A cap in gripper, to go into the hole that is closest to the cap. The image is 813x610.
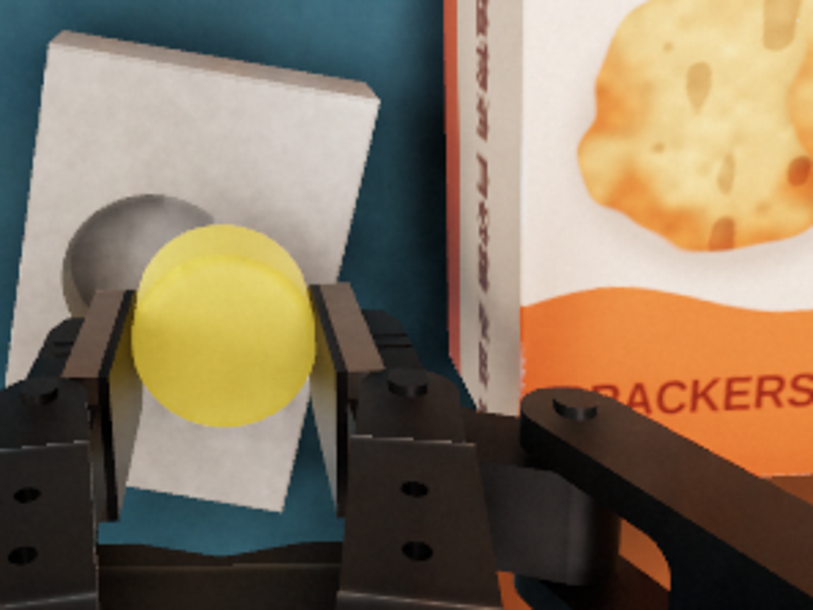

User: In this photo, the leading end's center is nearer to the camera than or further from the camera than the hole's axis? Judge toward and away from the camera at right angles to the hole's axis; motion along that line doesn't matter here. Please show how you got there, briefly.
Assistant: Leading end at (222,306), hole at (152,281)
Gap along the axis ≈ 11.6 mm
Pushed straight in, it lands at (221,280)
Its miss has a component of 5.8 px nearer to the camera
Scale that way ≈ 4.76 px/mm
Offset = 5.8 / 4.76 = 1.2 mm
Answer: nearer
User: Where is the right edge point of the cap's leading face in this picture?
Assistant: (307,312)
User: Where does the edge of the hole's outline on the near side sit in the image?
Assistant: (157,194)
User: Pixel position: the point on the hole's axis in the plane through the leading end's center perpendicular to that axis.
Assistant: (148,307)
